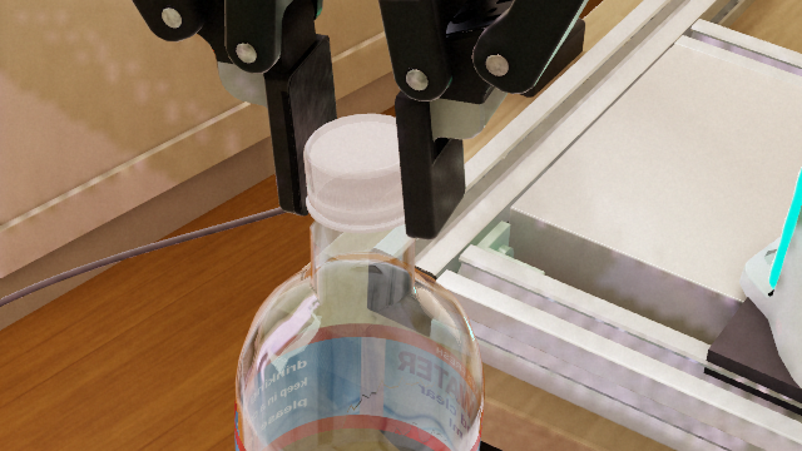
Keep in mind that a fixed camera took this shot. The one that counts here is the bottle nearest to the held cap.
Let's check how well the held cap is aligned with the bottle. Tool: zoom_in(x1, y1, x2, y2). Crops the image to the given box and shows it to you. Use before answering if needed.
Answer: zoom_in(260, 80, 500, 320)
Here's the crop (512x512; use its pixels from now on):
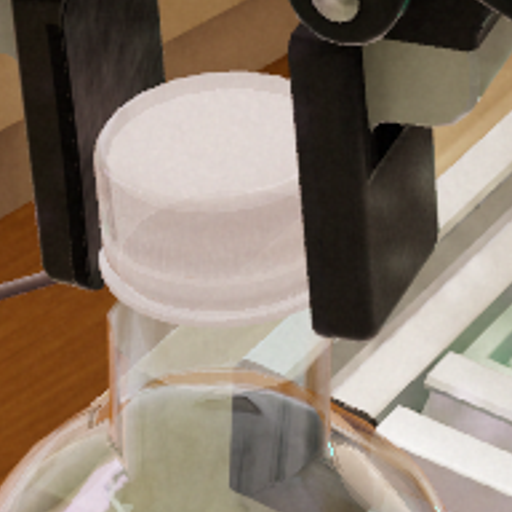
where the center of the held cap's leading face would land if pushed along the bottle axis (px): x=229, y=313
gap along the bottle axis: 9 mm
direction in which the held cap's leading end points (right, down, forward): [0.07, 0.81, 0.58]
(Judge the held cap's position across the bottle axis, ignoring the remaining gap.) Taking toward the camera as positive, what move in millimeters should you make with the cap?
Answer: 1 mm
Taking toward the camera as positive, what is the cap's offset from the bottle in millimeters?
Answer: -1 mm
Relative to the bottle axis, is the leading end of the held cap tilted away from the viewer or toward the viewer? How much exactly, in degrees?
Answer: toward, 3°
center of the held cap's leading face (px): x=230, y=251
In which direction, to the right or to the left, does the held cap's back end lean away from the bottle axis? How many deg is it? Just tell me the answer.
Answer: left, 6°
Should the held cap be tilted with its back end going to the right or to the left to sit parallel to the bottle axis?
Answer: right
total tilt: 7°
